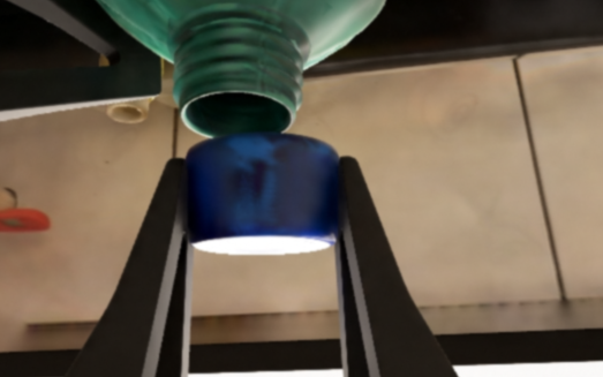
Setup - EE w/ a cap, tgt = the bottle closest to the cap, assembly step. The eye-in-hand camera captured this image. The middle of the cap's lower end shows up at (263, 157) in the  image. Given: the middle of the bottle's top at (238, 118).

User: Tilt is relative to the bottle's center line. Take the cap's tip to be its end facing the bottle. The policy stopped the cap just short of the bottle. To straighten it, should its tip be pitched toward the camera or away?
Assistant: Its tip should be pitched away from the camera.
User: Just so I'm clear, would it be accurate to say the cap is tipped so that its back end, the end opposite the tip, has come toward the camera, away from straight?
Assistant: No
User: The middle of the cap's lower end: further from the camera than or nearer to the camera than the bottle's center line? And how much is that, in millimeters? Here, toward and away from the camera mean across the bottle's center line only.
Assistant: Nearer, 1 mm
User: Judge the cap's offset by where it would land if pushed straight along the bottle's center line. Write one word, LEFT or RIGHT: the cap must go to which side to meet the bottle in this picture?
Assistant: LEFT
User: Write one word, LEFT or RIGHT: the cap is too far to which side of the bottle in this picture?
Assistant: RIGHT
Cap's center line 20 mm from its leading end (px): (263, 245)
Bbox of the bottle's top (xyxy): [178, 89, 296, 142]
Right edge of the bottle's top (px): (296, 119)
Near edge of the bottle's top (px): (237, 89)
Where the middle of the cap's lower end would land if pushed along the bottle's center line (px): (263, 117)
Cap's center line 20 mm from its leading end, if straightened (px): (262, 243)
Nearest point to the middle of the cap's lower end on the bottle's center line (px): (237, 157)
